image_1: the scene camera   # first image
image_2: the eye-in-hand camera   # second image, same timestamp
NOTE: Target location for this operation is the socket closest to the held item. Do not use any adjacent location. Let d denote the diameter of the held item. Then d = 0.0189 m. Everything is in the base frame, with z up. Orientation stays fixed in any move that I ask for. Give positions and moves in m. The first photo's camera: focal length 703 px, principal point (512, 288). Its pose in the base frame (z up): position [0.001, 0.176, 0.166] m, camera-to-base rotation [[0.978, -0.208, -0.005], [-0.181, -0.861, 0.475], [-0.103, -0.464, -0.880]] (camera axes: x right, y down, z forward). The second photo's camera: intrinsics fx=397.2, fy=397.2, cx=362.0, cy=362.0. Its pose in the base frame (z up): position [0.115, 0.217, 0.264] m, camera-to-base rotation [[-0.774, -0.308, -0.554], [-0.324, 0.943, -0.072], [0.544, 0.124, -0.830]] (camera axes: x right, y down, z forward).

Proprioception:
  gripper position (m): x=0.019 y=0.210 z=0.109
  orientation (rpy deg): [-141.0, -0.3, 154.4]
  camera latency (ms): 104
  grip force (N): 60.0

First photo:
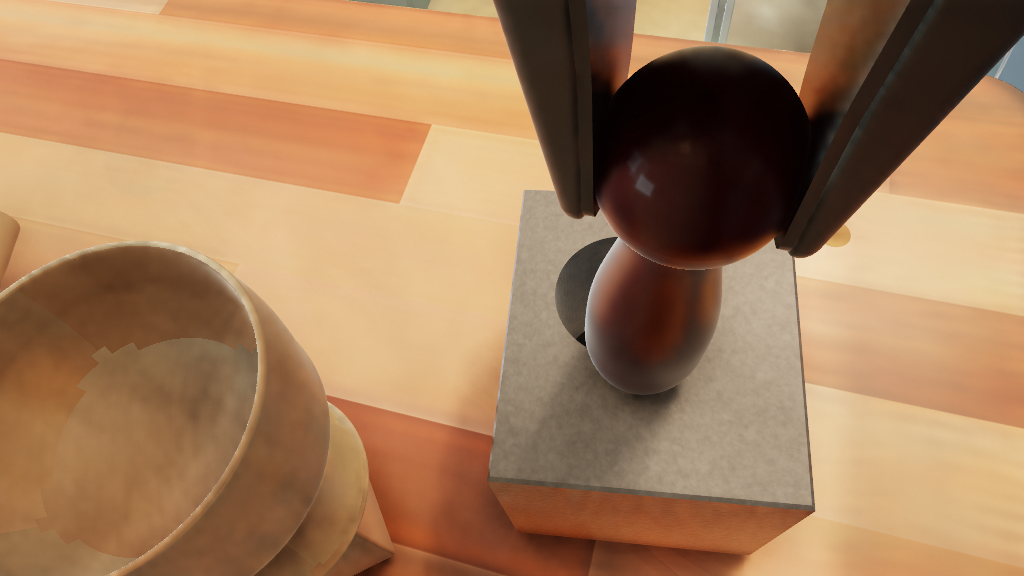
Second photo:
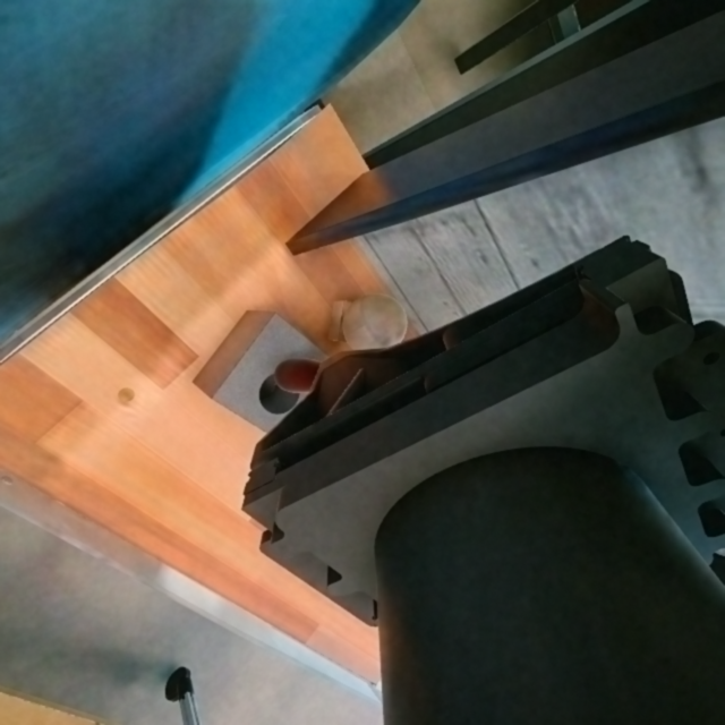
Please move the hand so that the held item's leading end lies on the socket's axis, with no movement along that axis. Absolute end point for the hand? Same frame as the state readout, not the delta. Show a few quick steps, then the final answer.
Now at x=0.019 y=0.210 z=0.109
Move by x=0.000 y=0.011 z=0.000
x: 0.019 + 0.000 = 0.019
y: 0.210 + 0.011 = 0.221
z: 0.109 + 0.000 = 0.109
=> x=0.019 y=0.221 z=0.109
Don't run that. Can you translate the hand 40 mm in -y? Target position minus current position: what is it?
x=0.000 y=-0.040 z=0.000
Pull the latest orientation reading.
[-141.0, -0.3, 154.4]
